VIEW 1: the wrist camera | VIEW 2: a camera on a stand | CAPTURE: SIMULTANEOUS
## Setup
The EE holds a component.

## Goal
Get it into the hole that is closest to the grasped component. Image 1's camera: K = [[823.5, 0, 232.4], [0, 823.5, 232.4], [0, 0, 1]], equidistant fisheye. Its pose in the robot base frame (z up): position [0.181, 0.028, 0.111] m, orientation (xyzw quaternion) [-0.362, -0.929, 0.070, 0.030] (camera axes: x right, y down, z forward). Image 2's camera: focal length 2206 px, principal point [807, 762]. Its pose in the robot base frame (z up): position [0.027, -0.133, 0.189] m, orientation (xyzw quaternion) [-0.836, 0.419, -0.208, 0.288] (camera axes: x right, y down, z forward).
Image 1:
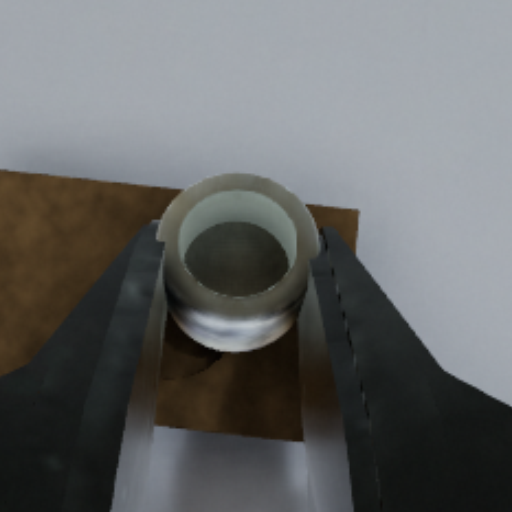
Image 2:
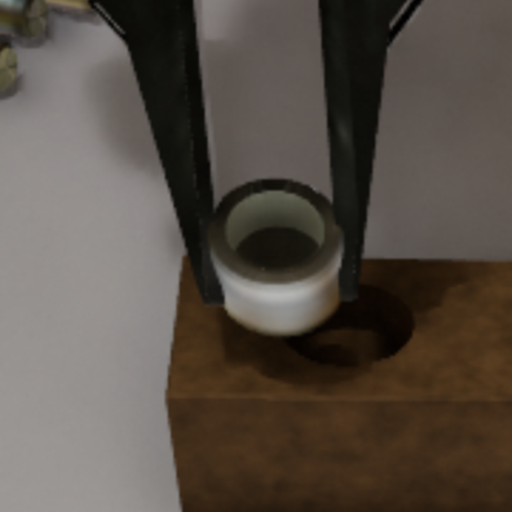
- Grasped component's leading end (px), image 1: [234, 290]
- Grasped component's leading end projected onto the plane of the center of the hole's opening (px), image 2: [286, 334]
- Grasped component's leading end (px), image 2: [282, 291]
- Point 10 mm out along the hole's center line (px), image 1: [161, 300]
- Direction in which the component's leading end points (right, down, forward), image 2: [-0.15, 0.40, 0.90]
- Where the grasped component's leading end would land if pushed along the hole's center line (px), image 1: [234, 294]
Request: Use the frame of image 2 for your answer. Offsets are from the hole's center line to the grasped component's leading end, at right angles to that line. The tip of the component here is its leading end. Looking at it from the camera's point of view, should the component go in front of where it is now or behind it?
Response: behind
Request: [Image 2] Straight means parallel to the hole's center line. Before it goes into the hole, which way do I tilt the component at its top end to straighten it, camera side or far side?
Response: Far side
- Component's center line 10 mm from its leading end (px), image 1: [237, 249]
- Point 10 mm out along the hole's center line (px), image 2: [342, 254]
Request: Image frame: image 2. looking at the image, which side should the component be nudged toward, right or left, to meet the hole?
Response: right
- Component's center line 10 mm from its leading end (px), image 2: [276, 238]
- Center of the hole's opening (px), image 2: [346, 323]
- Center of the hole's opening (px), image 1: [168, 307]
